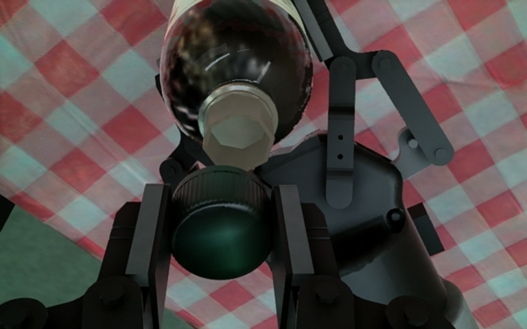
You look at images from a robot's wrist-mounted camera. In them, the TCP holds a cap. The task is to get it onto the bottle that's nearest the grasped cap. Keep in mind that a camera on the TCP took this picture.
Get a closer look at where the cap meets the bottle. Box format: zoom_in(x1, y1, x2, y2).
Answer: zoom_in(140, 60, 370, 290)
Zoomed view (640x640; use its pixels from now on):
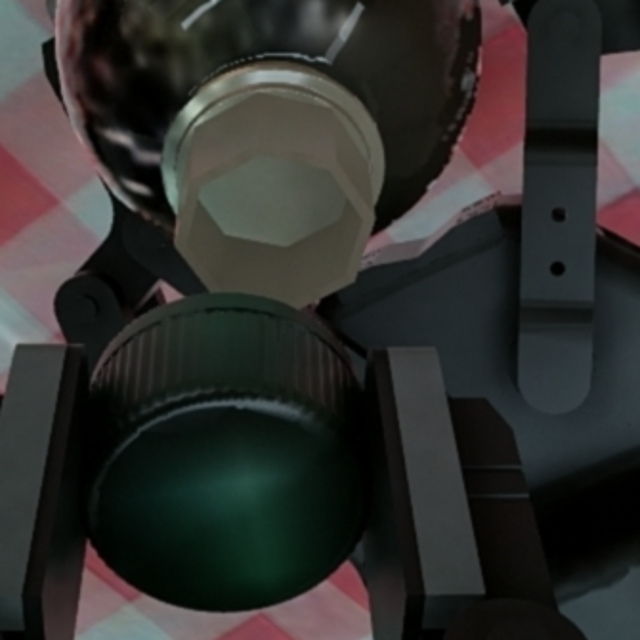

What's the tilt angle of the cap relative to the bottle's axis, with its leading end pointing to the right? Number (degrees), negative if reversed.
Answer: -1

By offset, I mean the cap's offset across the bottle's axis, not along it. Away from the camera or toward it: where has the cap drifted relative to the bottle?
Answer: Away from it

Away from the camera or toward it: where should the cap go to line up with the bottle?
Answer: Toward it

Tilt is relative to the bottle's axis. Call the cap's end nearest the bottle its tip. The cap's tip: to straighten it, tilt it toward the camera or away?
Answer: Toward, by 3°.

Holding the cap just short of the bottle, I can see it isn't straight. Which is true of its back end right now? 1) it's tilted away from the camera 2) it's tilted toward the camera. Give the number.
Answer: 2

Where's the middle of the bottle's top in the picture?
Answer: [274, 231]

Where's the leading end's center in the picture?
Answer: [226, 407]

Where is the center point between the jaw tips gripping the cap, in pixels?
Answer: [227, 454]

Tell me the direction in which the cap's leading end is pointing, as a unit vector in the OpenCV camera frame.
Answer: [-0.06, -0.51, 0.86]

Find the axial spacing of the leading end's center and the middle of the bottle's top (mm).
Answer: 26.5

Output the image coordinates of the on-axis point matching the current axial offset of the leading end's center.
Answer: [276, 364]

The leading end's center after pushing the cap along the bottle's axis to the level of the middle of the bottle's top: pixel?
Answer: [230, 272]

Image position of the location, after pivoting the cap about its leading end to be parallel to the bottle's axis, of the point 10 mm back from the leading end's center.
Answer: [224, 468]
